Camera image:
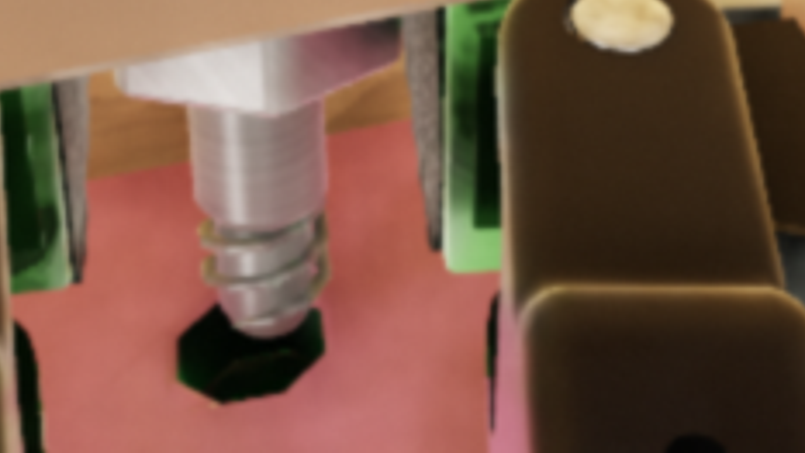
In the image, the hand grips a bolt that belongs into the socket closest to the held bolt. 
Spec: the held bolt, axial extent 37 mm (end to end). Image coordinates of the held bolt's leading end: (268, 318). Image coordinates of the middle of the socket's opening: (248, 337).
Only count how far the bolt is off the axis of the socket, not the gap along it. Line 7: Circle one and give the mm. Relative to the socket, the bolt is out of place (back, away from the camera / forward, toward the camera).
Forward, toward the camera, 0.7 mm

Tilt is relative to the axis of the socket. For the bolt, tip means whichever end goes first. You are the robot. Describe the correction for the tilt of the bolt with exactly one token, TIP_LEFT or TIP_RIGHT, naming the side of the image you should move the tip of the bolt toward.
TIP_RIGHT

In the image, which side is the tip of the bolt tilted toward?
Left

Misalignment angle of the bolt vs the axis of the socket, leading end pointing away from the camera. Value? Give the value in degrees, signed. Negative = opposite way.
-5.7

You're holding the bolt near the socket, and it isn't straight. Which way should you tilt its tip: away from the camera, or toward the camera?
away

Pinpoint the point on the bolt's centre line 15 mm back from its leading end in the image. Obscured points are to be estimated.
(258, 145)

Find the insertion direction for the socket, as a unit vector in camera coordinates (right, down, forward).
[0.16, 0.87, 0.47]

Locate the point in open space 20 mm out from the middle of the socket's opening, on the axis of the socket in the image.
(195, 129)

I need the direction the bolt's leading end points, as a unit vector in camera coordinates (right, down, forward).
[0.03, 0.93, 0.36]

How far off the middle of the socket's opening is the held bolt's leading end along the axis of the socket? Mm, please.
1.9 mm

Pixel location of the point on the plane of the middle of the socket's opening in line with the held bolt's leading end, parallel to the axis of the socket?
(273, 337)

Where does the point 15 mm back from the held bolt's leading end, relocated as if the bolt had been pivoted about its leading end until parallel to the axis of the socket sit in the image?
(230, 162)
